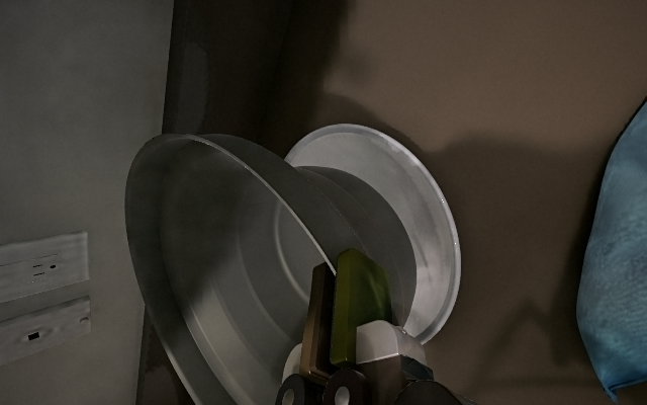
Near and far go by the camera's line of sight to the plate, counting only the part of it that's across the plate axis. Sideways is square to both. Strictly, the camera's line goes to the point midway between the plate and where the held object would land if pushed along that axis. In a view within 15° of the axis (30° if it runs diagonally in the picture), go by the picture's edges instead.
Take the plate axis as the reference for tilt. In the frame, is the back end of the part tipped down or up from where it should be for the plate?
down

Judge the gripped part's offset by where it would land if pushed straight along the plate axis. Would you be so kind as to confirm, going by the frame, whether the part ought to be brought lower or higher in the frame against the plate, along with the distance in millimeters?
Higher, 5 mm

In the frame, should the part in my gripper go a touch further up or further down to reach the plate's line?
up

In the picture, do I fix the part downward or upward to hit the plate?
Fix it upward in the picture.

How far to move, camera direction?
3 mm away from the camera.

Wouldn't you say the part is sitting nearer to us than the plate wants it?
Yes
